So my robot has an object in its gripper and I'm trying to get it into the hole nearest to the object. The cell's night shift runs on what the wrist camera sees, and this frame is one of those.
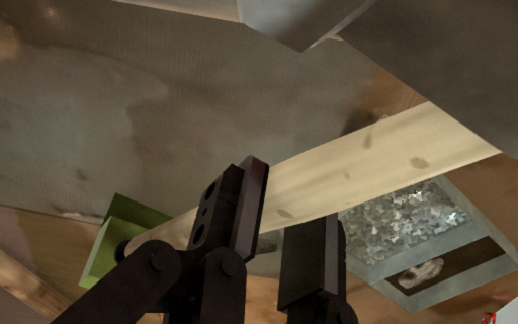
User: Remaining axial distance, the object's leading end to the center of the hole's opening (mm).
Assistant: 2.0 mm
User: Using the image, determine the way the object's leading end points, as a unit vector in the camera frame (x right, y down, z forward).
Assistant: [-0.47, 0.26, 0.84]
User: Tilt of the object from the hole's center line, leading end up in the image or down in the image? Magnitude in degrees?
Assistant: up, 7°
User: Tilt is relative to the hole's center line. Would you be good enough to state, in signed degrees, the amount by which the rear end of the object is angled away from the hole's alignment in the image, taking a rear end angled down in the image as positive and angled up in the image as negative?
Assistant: +7°
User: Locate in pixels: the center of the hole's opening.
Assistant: (133, 256)
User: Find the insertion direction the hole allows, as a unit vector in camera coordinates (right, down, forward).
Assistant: [-0.48, 0.37, 0.80]
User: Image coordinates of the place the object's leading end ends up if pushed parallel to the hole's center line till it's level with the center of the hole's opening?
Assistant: (135, 253)
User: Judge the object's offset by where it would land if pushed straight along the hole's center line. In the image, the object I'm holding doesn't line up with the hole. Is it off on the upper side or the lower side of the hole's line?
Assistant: upper
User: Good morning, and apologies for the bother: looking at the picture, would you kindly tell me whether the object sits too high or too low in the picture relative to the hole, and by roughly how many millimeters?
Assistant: Too high, by 1.8 mm
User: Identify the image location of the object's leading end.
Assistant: (136, 253)
